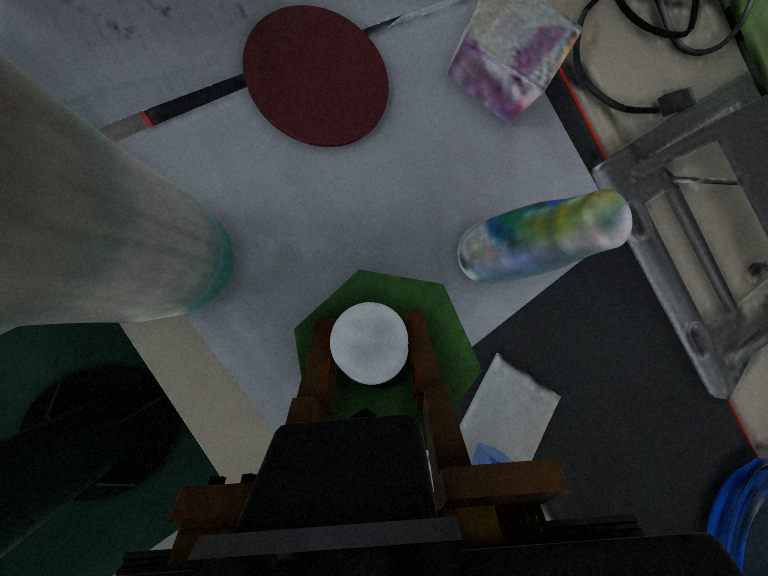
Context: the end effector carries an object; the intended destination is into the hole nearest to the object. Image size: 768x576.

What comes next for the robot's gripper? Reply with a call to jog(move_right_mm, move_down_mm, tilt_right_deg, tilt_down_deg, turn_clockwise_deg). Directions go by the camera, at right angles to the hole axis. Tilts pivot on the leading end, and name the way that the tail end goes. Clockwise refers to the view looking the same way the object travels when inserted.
jog(3.9, -1.1, -1, -4, 0)
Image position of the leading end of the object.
(372, 346)
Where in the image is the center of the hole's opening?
(382, 348)
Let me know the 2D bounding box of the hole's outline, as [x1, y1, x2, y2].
[345, 312, 421, 388]
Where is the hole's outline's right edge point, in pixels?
(421, 347)
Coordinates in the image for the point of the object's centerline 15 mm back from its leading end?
(368, 338)
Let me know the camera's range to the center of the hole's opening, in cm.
12.6 cm
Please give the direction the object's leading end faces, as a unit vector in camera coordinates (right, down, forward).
[0.05, 0.39, 0.92]
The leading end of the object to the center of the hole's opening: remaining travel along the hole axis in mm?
Hard to tell from nearly end-on: about 5 to 19 mm. A look from the side would settle it.
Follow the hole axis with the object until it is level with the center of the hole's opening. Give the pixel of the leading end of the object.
(373, 350)
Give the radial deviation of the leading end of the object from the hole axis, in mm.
4.1 mm
